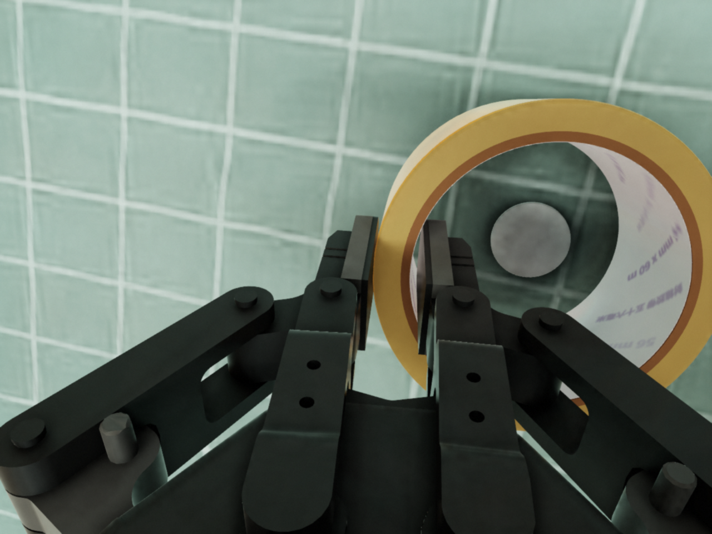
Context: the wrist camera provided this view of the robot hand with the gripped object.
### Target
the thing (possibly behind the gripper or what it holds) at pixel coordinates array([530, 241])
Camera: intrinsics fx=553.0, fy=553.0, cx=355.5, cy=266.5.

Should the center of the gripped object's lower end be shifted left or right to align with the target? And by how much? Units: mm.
Right, 7 mm

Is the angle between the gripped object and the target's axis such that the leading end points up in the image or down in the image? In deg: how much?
0°

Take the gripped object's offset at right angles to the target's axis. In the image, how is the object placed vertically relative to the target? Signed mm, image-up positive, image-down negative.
+3 mm

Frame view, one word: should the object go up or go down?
down

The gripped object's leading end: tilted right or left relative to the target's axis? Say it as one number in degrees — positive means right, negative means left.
-6

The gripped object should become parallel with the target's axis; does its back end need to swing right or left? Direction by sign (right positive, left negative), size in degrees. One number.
-6
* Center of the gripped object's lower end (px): (512, 234)
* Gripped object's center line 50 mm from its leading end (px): (543, 276)
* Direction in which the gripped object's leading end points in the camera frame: [0.10, -0.29, 0.95]
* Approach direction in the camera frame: [0.20, -0.28, 0.94]
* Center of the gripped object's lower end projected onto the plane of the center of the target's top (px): (511, 232)
